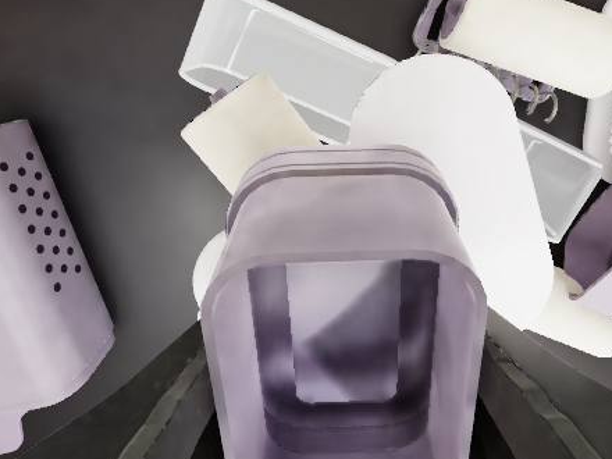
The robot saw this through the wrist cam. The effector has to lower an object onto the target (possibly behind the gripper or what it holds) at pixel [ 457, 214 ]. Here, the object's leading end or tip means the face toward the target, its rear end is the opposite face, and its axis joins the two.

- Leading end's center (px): [344, 290]
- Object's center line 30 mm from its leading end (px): [347, 428]
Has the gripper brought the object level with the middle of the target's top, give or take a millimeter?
No
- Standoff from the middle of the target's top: 27.0 mm
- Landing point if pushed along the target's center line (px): [343, 233]
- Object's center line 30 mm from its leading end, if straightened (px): [345, 409]
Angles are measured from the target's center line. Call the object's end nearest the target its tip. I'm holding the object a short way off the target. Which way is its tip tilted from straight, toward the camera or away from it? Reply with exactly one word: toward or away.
toward
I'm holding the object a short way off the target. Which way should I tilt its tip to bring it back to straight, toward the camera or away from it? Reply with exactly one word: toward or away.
away
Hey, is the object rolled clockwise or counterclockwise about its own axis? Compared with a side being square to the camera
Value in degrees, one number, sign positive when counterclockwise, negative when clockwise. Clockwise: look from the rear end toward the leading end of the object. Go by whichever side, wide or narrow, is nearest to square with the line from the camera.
0
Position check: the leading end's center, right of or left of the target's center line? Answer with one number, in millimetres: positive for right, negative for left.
-32.9
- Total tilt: 7°
